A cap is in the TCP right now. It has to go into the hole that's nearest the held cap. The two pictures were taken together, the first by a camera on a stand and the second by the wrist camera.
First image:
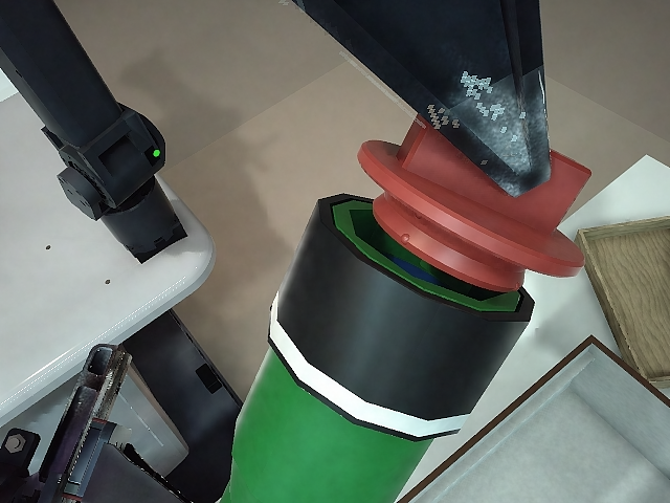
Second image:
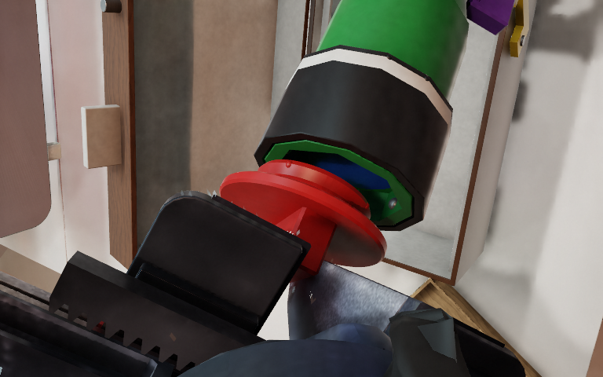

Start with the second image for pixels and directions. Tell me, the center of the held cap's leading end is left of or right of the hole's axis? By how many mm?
left, 6.3 mm

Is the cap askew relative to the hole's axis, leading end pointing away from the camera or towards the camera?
towards

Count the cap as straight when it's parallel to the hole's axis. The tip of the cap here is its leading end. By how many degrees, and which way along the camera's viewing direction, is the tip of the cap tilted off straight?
1.6° toward the camera

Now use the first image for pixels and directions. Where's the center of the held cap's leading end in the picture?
(444, 245)

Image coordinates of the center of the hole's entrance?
(427, 250)

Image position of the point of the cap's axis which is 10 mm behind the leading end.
(464, 210)

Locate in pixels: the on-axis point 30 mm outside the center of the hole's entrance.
(483, 143)

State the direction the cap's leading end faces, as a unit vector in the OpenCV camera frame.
[-0.42, 0.84, 0.35]

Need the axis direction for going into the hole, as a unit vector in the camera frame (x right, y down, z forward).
[-0.39, 0.85, 0.36]

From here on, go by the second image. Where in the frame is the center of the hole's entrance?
(336, 187)

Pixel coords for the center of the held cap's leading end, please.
(314, 191)

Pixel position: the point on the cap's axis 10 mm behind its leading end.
(303, 217)

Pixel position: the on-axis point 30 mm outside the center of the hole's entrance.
(304, 266)

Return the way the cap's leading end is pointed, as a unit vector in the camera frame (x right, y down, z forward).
[0.37, -0.85, 0.37]

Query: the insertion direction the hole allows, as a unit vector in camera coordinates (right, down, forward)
[0.36, -0.84, 0.40]

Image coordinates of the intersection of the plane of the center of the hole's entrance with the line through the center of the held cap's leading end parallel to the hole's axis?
(319, 180)

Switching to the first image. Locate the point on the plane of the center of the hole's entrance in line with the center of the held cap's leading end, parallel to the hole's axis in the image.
(435, 261)
